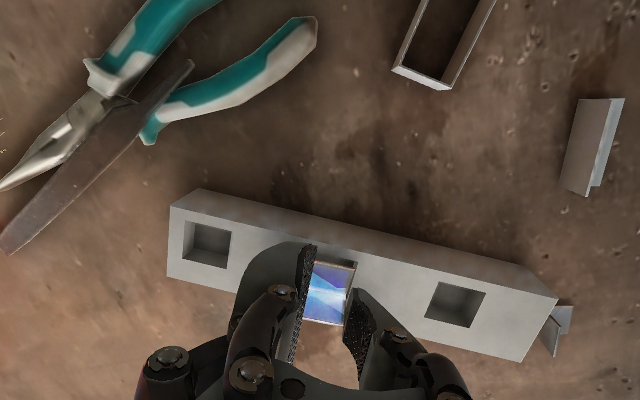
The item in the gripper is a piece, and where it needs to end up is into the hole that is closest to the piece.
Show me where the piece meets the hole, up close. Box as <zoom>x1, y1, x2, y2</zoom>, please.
<zoom>270, 230, 380, 340</zoom>
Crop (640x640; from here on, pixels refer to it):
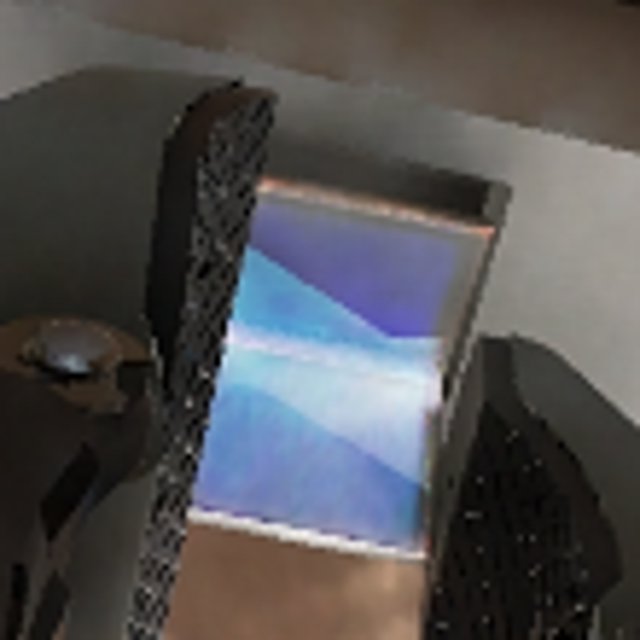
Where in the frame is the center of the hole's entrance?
[347, 263]
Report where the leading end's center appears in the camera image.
[342, 279]
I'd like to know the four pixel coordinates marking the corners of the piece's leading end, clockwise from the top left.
[240, 166], [492, 218], [437, 385], [200, 337]
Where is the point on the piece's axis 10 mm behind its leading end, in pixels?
[335, 368]
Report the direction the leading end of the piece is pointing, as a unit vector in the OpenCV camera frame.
[0.08, -0.48, 0.87]
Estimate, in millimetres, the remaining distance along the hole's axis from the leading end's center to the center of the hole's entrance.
2.6 mm
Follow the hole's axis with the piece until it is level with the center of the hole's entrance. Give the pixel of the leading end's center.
[344, 262]
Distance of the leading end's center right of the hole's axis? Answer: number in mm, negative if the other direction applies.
-0.3
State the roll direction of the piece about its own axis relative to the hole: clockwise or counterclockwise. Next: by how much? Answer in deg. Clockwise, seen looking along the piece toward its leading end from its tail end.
1 degree counterclockwise
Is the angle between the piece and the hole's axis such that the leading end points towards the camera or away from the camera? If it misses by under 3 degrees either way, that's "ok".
towards
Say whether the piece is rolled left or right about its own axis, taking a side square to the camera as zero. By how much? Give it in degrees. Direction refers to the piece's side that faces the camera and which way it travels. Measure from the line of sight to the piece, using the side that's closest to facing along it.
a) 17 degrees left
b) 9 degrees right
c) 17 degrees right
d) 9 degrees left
b
